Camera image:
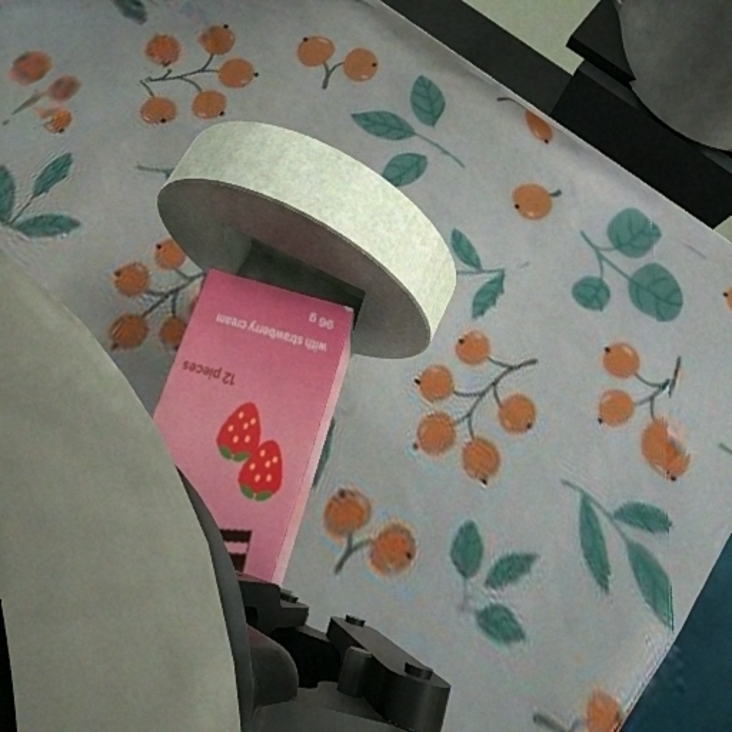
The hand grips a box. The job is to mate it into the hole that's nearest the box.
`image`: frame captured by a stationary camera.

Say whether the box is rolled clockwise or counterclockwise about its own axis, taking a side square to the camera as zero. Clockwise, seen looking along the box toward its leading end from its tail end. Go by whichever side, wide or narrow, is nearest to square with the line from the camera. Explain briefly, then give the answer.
Across its leading end, its midline runs from (220,292) to (354,329)
Square to the camera, that would run from (219,286) to (352,333)
So it's rolled about 12° counterclockwise
Final answer: Counterclockwise
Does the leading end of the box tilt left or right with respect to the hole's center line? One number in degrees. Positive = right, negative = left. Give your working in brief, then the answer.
Leading end at (287,310)
50 mm back along its center line: (242,440)
If it were straight, that would be at (220,432)
The difference has a component of 22.7 px right
At about 2.94 px/mm, that's 22.7 / 2.94 = 7.7 mm
Its tail end leans asin(7.7 / 50) = 9° that way, so its leading end points left
Final answer: -9
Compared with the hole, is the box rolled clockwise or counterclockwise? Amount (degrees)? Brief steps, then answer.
Across its leading end, its midline runs from (220,292) to (354,329)
Matched to the hole, that would run from (219,289) to (353,331)
So it's rolled about 5° counterclockwise
Final answer: Counterclockwise, 5°
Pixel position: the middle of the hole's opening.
(292,284)
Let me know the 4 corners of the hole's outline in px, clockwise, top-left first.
(220,221), (365,291), (352,335), (233,277)
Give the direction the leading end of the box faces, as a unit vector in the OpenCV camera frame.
[0.27, -0.92, 0.29]
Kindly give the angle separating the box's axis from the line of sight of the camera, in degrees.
70°
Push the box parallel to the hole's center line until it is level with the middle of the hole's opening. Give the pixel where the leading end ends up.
(298,289)
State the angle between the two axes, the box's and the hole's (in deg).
9°
